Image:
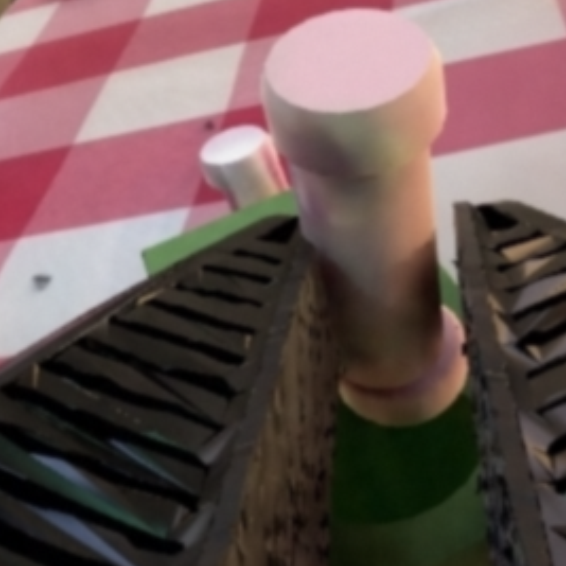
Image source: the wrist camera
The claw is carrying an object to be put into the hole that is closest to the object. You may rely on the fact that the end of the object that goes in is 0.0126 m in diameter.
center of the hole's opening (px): (389,448)
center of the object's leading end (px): (402,377)
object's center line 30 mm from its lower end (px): (367,153)
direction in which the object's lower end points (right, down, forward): [0.06, 0.76, 0.64]
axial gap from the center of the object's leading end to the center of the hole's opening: 2 mm
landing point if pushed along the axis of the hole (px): (407,391)

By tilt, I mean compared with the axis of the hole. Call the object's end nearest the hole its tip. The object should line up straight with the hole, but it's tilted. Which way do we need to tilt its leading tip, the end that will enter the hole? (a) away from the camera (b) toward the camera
b

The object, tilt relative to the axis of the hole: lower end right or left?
left

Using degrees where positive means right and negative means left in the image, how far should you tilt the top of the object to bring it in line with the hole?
-5.3°

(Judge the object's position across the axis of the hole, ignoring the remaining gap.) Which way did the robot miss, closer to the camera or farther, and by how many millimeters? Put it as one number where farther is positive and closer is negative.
+7 mm
